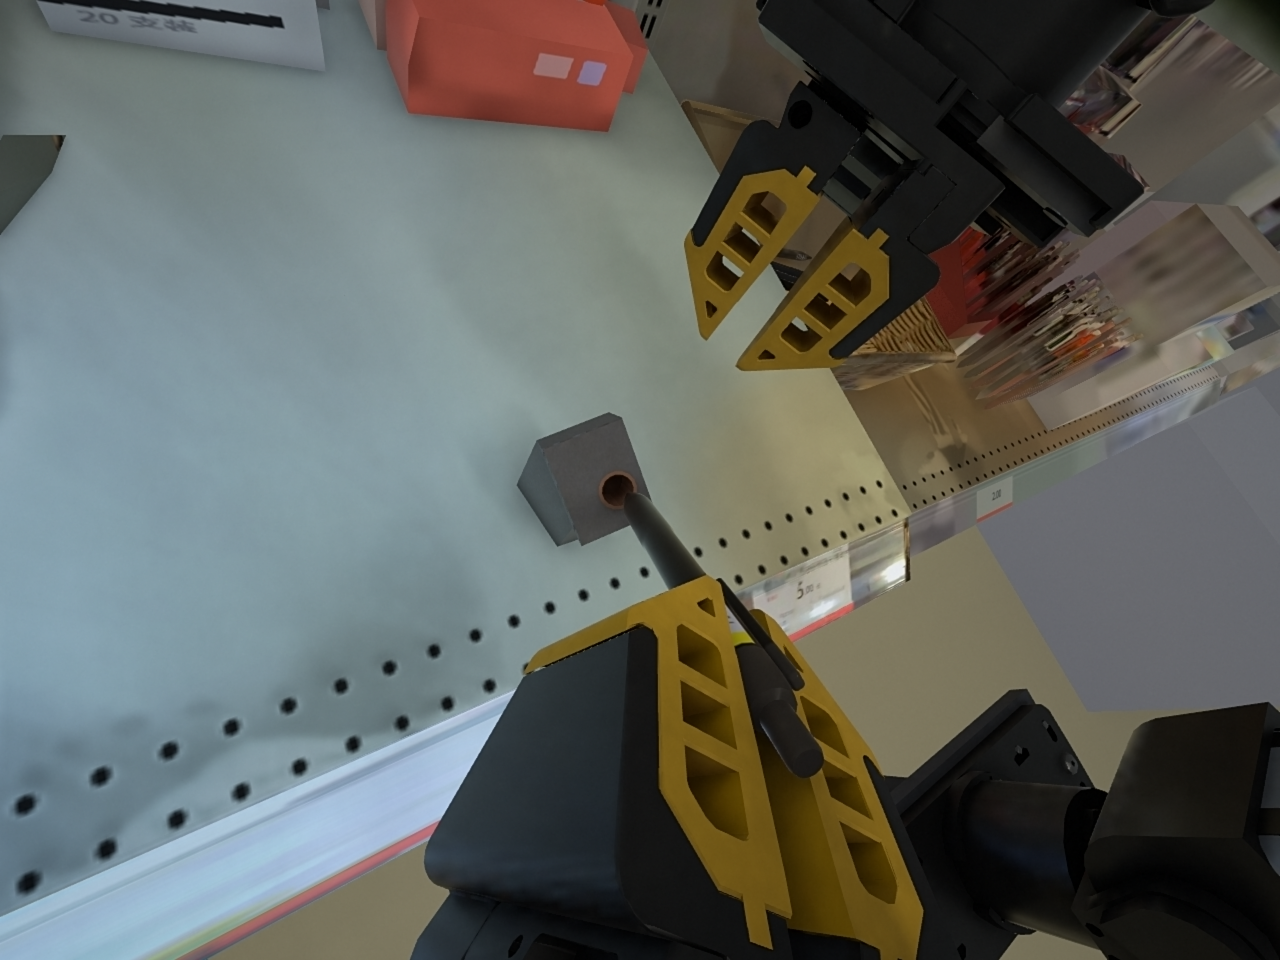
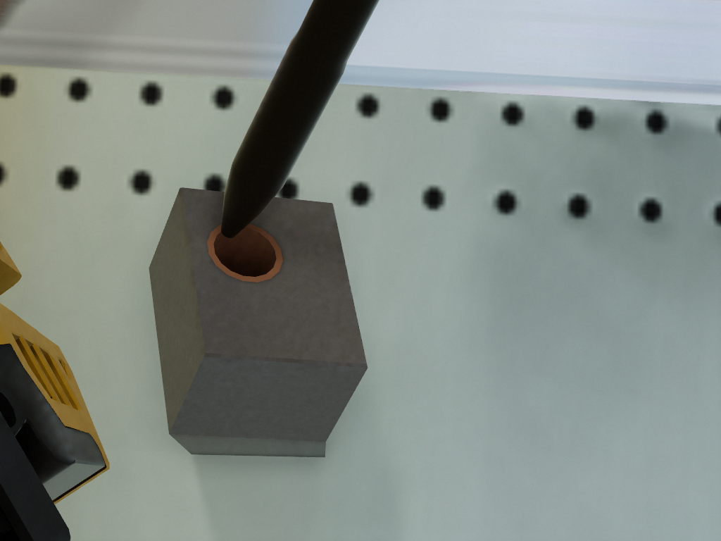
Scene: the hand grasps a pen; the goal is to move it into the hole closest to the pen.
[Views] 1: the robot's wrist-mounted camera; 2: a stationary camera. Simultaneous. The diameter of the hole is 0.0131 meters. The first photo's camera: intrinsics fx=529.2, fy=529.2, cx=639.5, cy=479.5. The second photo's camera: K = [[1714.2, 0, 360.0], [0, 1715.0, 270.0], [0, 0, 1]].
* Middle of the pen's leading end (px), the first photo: (629, 495)
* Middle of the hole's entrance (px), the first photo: (617, 490)
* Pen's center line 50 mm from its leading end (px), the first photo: (659, 539)
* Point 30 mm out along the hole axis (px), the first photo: (636, 508)
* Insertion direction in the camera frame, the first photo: [-0.26, -0.20, 0.95]
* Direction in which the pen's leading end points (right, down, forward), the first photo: [-0.21, -0.25, 0.95]
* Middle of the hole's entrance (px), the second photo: (245, 251)
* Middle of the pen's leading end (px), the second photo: (228, 232)
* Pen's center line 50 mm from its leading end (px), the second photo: (317, 53)
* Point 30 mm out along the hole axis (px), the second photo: (289, 151)
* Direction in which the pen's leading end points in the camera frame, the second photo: [-0.38, 0.65, 0.66]
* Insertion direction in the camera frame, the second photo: [-0.33, 0.63, 0.70]
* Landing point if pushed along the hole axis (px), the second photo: (226, 236)
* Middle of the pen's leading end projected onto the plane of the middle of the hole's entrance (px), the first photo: (628, 495)
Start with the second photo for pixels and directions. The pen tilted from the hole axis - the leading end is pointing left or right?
Left
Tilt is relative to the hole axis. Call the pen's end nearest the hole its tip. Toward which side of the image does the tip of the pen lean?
Left
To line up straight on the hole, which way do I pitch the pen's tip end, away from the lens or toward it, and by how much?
Away from the lens, 3°
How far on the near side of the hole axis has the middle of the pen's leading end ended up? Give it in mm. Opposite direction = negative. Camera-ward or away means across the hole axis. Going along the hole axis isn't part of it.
-2
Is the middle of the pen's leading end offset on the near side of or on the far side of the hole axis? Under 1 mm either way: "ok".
Far side
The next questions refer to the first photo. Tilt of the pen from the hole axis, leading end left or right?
Right
